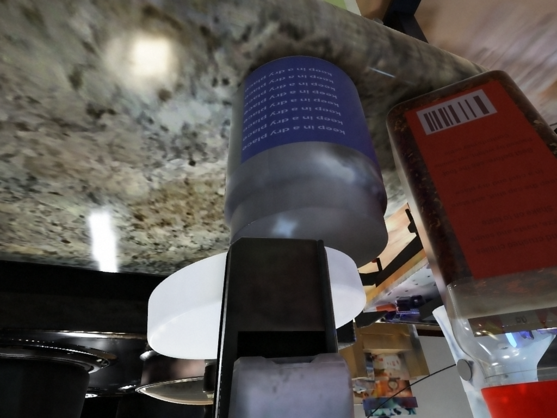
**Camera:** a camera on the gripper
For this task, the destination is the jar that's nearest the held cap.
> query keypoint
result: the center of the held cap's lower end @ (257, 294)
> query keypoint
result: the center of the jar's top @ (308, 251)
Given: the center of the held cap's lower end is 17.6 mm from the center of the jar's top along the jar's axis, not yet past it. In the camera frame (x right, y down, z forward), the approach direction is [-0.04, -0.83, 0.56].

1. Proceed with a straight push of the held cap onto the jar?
No. Swing the held cap's tail end 9° left, pivoting on its leading end. Shift the held cap 18 mm right and 6 mm away from the camera. Then guide it straight on.
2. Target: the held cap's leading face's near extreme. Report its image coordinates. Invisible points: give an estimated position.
(244, 244)
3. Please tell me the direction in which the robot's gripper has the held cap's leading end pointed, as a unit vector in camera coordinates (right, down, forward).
[-0.19, -0.79, 0.58]
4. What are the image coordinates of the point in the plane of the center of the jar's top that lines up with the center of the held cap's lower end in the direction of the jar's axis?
(257, 246)
